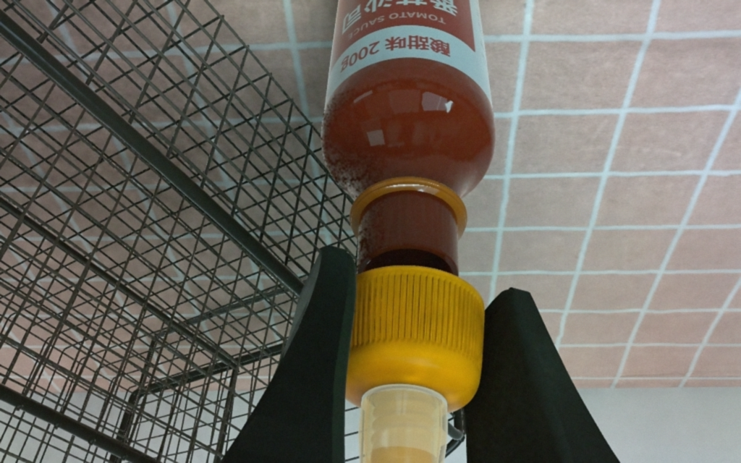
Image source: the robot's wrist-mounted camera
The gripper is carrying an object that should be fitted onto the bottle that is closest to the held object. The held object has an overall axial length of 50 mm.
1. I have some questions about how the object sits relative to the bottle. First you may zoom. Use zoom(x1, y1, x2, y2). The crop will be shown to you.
zoom(190, 63, 590, 463)
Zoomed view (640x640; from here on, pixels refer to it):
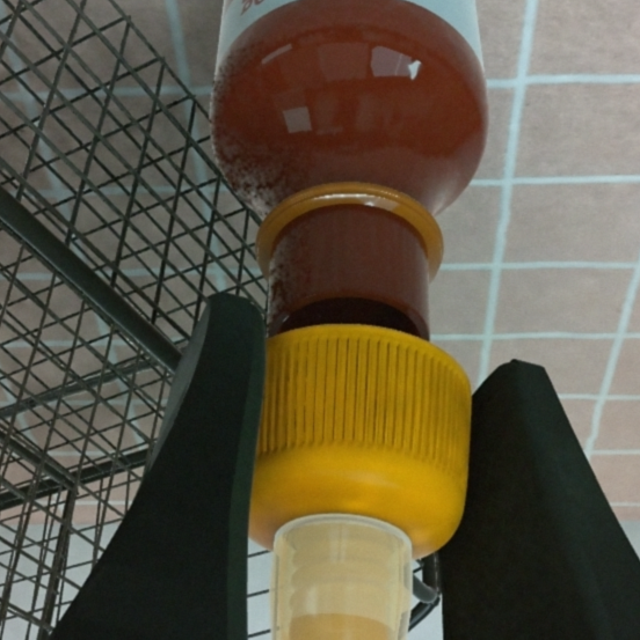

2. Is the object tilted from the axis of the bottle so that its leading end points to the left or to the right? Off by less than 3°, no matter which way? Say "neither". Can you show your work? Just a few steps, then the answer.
Leading end at [350, 388]
30 mm back along its center line: [341, 607]
If it were straight, that would be at [350, 600]
The difference has a component of 9.2 px to the left
At about 8.51 px/mm, that's 9.2 / 8.51 = 1.1 mm
Its tail end leans asin(1.1 / 30) = 2° that way, so its leading end points to the right
Final answer: neither

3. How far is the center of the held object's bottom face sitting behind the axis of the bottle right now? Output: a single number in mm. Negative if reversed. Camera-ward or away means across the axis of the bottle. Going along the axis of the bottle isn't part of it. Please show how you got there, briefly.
Leading end at [350, 388], bottle at [348, 343]
Gap along the axis ≈ 12.3 mm
Pushed straight on, it lands at [350, 318]
Its miss has a component of 25.0 px toward the viewer
Scale that way ≈ 4.23 px/mm
Offset = 25.0 / 4.23 = 5.9 mm
Final answer: -5.9

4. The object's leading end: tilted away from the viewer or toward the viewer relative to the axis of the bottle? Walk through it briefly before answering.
Leading end at [350, 388]
30 mm back along its center line: [341, 607]
If it were straight, that would be at [350, 600]
The difference has a component of 8.5 px away from the viewer
At about 3.57 px/mm, that's 8.5 / 3.57 = 2.4 mm
Its tail end leans asin(2.4 / 30) = 5° that way, so its leading end points toward the viewer
Final answer: Toward

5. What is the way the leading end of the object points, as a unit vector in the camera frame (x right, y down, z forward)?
[0.07, -0.80, 0.60]
